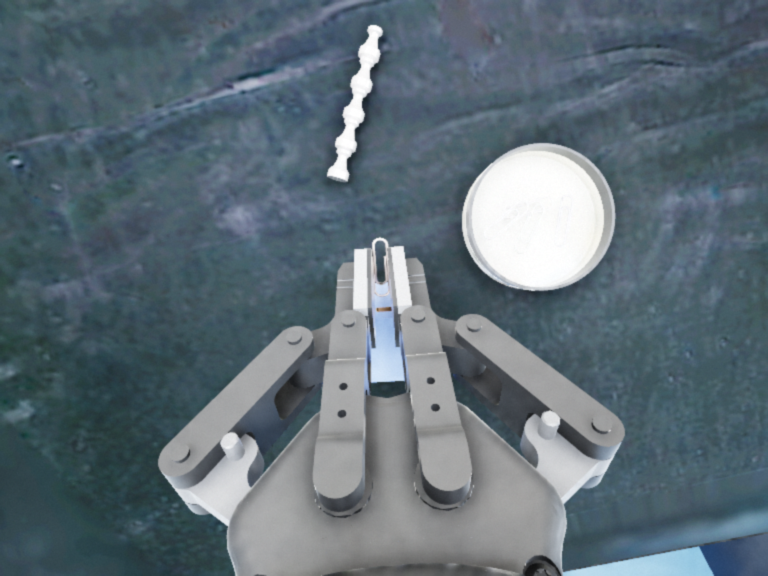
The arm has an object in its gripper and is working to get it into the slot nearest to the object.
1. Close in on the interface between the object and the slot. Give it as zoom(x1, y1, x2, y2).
zoom(320, 230, 420, 330)
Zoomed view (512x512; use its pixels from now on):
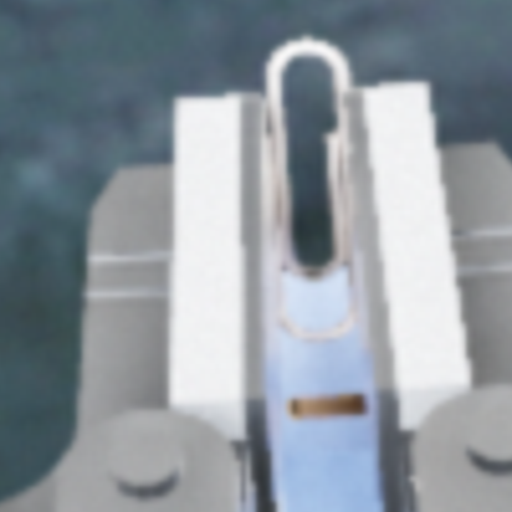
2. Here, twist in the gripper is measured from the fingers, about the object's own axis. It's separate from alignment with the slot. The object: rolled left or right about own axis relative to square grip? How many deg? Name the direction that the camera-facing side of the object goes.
0°
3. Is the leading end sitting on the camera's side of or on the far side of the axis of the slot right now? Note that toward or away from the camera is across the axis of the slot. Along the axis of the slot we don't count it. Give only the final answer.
far side
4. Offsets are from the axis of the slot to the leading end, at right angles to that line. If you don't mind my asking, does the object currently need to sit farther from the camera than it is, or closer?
closer
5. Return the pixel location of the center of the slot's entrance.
(346, 405)
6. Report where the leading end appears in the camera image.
(320, 343)
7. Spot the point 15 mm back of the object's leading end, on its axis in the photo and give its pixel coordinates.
(309, 188)
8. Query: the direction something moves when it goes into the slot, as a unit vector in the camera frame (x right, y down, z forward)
[0.04, 0.86, 0.51]
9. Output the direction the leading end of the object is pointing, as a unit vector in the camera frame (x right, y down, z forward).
[0.06, 0.87, 0.50]
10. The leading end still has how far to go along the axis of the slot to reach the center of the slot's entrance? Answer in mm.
5 mm
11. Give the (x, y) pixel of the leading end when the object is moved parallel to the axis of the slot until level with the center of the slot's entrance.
(323, 395)
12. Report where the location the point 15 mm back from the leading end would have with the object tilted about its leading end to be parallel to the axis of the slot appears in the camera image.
(312, 189)
